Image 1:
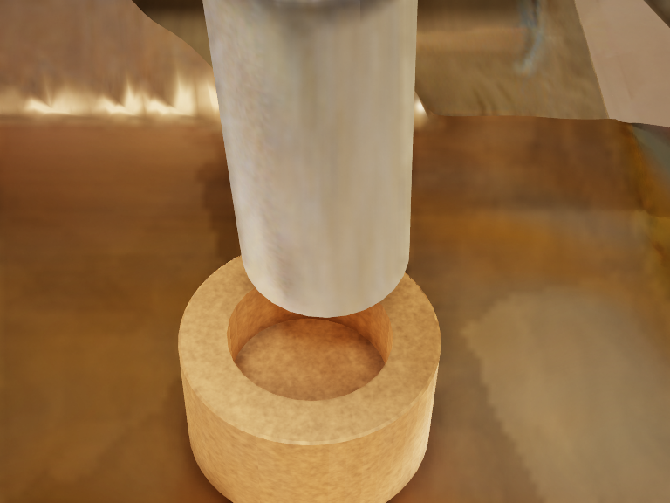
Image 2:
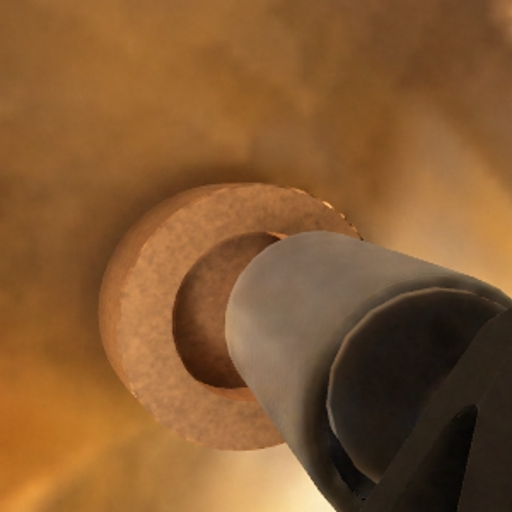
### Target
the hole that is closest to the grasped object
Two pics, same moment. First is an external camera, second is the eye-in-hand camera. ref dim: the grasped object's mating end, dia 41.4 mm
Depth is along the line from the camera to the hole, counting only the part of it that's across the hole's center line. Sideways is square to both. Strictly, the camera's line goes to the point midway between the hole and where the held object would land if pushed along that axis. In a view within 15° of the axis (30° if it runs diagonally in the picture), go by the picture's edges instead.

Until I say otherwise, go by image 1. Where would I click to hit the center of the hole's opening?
[309, 333]
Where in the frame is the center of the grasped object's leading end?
[325, 249]
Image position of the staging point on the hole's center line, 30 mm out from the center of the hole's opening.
[310, 252]
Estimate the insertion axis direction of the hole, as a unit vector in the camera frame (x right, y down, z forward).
[-0.02, 0.69, 0.73]
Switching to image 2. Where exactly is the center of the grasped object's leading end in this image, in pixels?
[313, 317]
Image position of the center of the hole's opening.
[258, 315]
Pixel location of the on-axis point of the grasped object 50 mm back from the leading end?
[366, 360]
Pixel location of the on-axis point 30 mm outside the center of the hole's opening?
[290, 329]
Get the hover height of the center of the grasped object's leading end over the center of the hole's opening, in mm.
24.7 mm
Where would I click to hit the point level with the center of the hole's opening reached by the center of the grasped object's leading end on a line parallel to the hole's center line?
[284, 307]
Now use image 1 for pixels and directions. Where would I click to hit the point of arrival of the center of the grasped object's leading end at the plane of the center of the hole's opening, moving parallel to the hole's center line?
[324, 315]
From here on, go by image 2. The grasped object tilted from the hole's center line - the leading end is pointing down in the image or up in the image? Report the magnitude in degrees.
Up, 5°
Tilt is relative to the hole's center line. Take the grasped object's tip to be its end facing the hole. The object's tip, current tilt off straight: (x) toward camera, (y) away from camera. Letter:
y
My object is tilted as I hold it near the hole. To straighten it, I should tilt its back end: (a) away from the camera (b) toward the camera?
a
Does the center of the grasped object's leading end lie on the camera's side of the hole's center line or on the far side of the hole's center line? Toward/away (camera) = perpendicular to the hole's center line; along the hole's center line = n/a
Far side
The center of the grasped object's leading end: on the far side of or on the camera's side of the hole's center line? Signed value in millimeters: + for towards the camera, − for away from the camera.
-5.6
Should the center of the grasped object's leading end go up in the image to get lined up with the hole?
No
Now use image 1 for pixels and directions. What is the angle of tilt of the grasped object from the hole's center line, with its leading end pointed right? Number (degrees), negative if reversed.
1
